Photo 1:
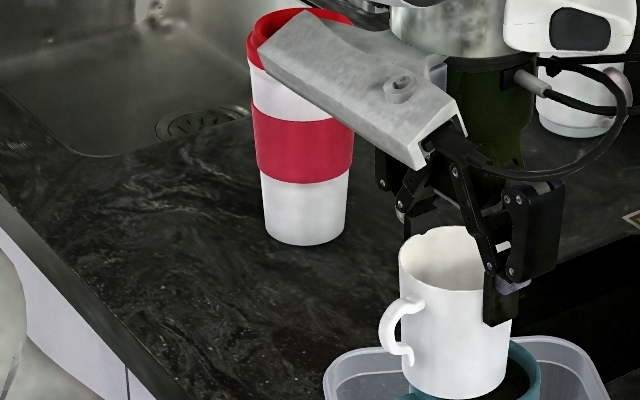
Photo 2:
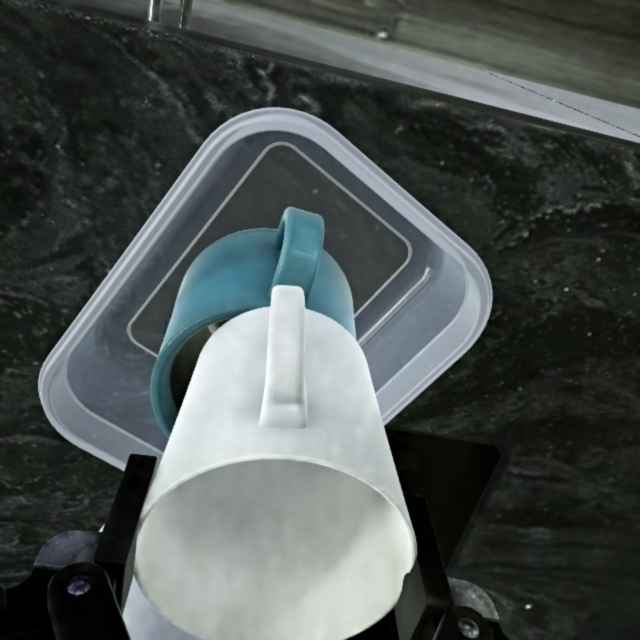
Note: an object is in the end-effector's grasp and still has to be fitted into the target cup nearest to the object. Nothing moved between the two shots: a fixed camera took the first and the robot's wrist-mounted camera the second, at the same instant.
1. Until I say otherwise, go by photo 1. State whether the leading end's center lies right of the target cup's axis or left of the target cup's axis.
Left

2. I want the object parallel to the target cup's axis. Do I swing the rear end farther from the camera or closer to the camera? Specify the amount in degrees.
Farther, 1°

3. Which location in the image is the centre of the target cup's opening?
(475, 368)

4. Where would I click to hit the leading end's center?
(453, 367)

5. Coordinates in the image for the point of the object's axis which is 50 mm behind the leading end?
(456, 302)

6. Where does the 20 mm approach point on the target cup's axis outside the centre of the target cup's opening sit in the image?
(477, 343)

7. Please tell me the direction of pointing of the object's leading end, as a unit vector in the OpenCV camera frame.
[0.01, 0.86, 0.51]

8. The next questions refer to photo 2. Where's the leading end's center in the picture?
(282, 382)

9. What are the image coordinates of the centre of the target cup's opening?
(257, 400)

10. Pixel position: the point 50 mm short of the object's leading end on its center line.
(279, 475)

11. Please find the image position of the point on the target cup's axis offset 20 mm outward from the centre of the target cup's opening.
(253, 434)

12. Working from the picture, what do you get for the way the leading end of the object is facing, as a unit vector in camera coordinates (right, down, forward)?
[-0.03, -0.47, 0.88]

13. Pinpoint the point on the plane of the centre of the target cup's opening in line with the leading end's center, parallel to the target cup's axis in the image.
(282, 380)

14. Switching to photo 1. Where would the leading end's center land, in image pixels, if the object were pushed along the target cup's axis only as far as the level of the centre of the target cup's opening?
(453, 368)

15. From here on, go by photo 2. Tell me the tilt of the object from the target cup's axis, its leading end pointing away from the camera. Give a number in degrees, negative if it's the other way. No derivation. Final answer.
1
